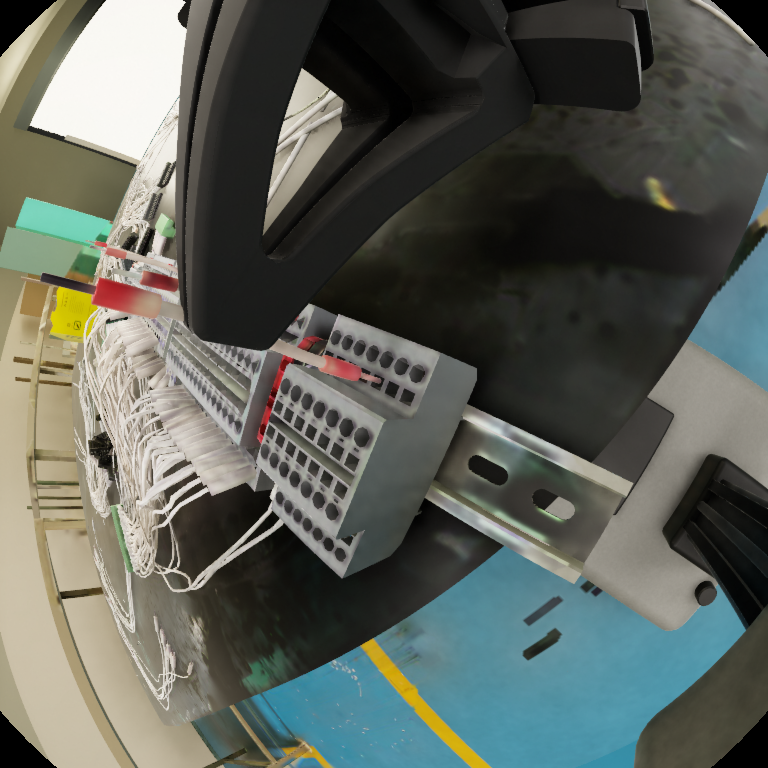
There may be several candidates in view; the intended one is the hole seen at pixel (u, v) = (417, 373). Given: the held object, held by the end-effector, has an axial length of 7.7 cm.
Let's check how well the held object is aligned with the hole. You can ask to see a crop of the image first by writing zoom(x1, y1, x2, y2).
zoom(290, 290, 440, 440)
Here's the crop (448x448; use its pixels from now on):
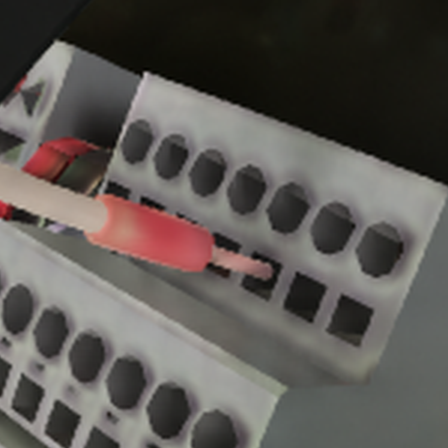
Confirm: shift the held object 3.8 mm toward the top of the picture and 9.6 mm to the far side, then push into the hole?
Not yet. That move goes the wrong way. Swing the held object's back end 4.1 deg toward the bottom of the picture, pivoting on its leading end. Move the held object 3.8 mm toward the top of the picture and 9.6 mm to the near side. Then guide it straight in.
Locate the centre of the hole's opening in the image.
[380, 250]
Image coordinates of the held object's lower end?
[267, 272]
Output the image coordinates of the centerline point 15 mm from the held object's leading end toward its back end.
[157, 238]
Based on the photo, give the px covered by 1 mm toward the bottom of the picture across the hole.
12.1
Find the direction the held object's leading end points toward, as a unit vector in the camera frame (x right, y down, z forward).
[0.54, 0.16, 0.83]
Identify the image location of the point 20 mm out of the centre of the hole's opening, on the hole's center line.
[235, 214]
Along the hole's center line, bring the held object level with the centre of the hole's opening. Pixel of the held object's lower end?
[277, 274]
